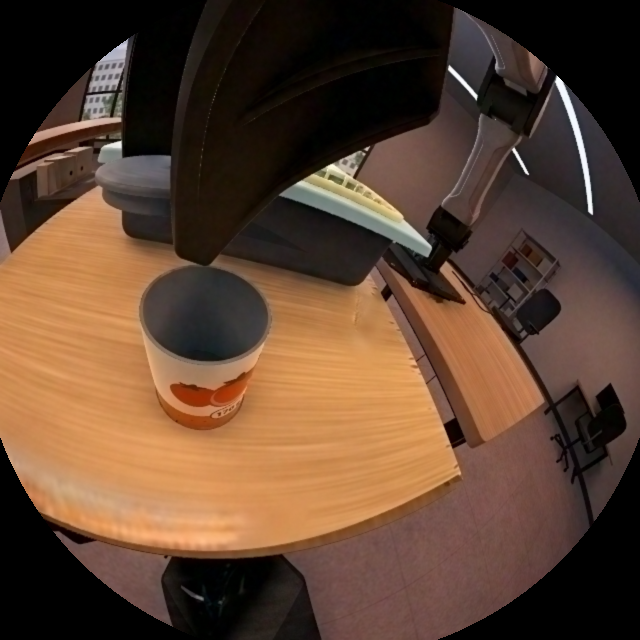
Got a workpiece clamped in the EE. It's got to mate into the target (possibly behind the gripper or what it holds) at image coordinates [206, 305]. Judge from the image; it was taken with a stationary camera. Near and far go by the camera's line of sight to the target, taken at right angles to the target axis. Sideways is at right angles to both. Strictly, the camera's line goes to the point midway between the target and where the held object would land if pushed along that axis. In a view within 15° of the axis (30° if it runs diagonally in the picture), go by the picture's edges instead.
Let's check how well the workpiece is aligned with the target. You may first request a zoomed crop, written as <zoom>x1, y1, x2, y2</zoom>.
<zoom>30, 140, 360, 470</zoom>
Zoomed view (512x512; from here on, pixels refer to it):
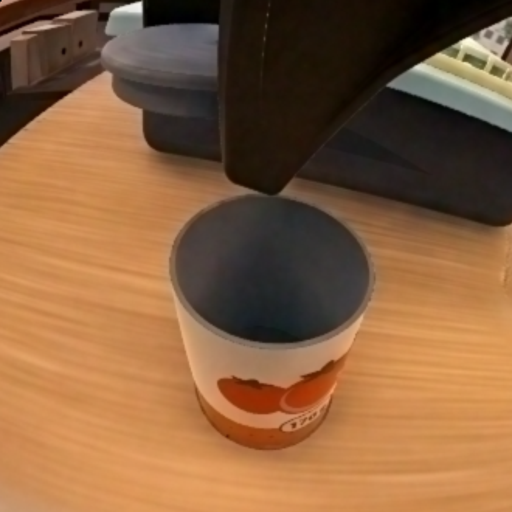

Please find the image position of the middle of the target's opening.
[274, 256]

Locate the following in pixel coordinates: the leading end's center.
[215, 79]

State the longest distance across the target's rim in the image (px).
195 px

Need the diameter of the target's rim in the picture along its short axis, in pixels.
146 px

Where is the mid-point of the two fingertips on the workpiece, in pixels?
[199, 131]

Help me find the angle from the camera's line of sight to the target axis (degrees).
46 degrees

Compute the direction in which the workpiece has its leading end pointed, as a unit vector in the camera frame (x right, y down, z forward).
[-0.42, 0.69, 0.59]

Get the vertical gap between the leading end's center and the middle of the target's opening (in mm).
29.2 mm

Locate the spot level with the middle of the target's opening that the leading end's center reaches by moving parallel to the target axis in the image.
[204, 200]

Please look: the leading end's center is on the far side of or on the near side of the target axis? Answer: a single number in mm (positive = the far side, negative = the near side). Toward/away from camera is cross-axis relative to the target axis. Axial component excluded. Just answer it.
18.1
